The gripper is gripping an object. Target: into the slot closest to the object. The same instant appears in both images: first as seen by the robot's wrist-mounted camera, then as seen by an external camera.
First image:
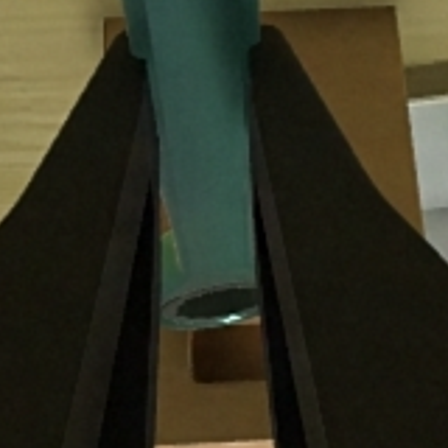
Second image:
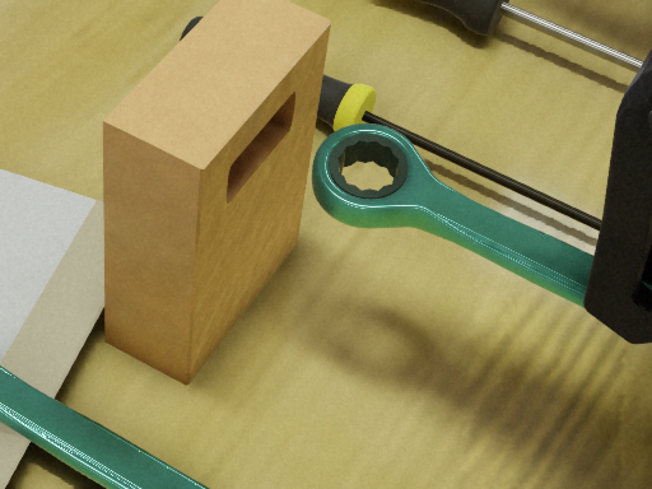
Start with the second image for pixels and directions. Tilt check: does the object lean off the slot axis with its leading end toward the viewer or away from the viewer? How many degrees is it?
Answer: 0°

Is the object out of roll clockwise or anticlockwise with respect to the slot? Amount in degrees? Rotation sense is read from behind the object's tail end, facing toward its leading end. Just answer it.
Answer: Anticlockwise, 8°

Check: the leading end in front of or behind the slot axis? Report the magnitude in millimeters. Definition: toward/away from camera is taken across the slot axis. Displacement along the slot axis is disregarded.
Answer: Behind, 9 mm

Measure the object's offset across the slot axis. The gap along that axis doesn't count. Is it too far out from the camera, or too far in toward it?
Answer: Too far out from the camera, 9 mm.

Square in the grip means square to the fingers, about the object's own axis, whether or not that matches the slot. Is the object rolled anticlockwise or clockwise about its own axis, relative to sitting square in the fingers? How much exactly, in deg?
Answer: Anticlockwise, 8°
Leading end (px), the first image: [218, 301]
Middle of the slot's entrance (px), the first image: [278, 340]
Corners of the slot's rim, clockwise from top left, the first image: [187, 305], [364, 297], [372, 375], [188, 384]
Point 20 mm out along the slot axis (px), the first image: [281, 306]
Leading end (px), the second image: [318, 152]
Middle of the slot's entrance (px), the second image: [261, 146]
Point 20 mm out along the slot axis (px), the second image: [338, 184]
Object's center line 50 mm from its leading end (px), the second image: [513, 245]
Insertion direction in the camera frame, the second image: [-0.87, -0.43, 0.23]
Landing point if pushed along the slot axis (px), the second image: [281, 134]
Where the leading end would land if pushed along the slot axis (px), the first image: [220, 318]
